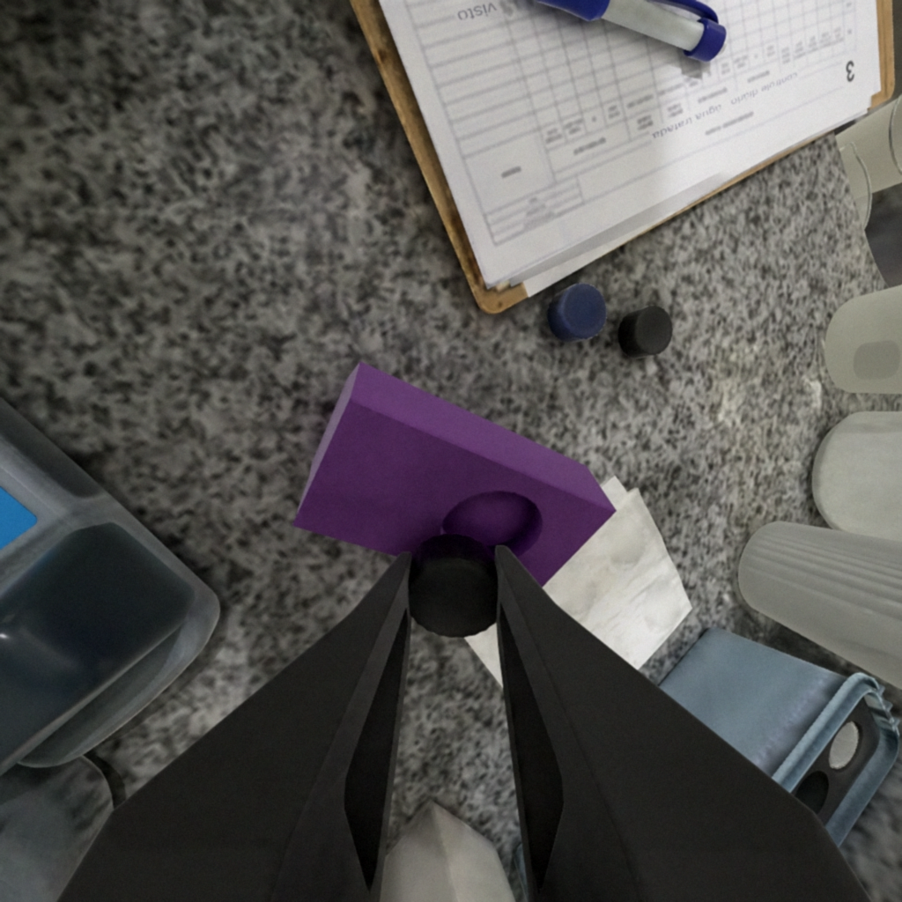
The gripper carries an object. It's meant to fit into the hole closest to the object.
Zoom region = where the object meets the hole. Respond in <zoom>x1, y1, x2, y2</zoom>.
<zoom>290, 410, 570, 690</zoom>
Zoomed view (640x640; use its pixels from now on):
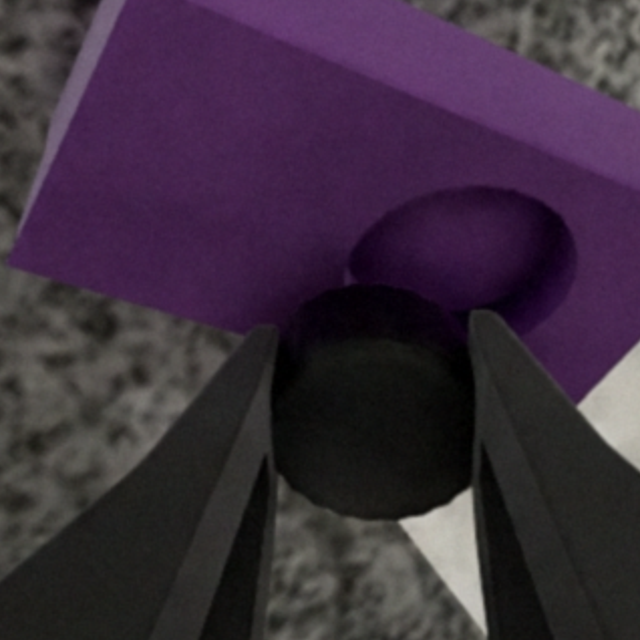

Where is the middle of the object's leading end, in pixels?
(372, 368)

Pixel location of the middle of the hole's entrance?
(462, 275)

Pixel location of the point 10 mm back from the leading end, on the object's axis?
(373, 421)

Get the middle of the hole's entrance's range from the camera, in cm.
12.1 cm

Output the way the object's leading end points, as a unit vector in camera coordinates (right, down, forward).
[0.00, -0.34, 0.94]

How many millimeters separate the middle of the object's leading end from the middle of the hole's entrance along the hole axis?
7.7 mm

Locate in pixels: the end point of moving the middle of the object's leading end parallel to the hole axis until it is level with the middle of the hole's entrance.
(367, 322)

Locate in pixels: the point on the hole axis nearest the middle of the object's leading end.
(473, 319)

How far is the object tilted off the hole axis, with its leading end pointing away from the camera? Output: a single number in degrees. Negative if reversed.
14

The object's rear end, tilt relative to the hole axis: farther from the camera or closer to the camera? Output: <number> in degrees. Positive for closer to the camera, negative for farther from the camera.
14

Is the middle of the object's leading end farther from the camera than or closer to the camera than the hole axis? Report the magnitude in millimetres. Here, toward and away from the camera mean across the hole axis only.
farther, 5.5 mm

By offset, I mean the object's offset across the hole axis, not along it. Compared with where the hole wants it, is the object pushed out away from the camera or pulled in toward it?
Pushed out

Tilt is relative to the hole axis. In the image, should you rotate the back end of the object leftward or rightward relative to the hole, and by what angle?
Rightward, 3°
